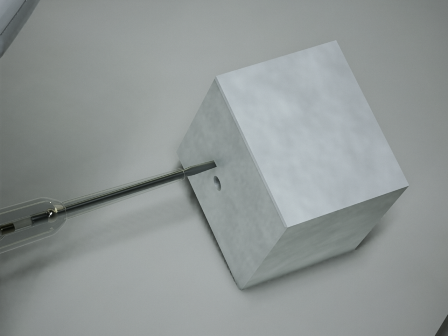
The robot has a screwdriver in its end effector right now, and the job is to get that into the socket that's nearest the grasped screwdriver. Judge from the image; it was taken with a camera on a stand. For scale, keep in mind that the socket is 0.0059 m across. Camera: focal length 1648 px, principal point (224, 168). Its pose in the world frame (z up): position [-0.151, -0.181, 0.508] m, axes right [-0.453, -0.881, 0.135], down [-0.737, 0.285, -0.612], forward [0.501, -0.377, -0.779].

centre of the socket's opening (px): (217, 183)
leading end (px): (215, 163)
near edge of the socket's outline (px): (220, 182)
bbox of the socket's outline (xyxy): [213, 175, 221, 190]
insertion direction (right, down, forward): [0.88, -0.28, 0.38]
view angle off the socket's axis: 68.2°
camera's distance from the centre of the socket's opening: 60.6 cm
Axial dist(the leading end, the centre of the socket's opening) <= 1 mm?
yes
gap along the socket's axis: 1 mm
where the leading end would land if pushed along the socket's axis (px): (216, 163)
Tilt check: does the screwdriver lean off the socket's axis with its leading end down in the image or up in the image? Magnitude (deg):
down, 0.4°
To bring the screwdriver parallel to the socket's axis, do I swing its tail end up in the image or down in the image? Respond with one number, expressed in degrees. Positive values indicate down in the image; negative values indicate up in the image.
0.4
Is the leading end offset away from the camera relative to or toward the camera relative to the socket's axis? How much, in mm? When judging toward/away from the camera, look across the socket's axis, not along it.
toward, 6 mm
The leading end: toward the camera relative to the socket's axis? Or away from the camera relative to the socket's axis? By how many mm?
toward, 6 mm
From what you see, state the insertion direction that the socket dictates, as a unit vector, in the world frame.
[0.00, -1.00, 0.00]
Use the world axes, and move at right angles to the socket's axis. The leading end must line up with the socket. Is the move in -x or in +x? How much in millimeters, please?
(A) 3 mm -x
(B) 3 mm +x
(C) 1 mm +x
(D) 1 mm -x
A
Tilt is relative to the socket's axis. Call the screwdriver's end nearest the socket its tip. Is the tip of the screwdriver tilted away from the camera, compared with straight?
Yes
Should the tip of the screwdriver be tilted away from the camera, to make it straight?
No
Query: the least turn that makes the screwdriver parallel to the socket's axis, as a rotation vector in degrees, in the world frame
[-2, 0, -1]
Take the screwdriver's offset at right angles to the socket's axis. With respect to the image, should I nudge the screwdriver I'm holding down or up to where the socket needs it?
down
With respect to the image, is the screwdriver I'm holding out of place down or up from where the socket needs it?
up
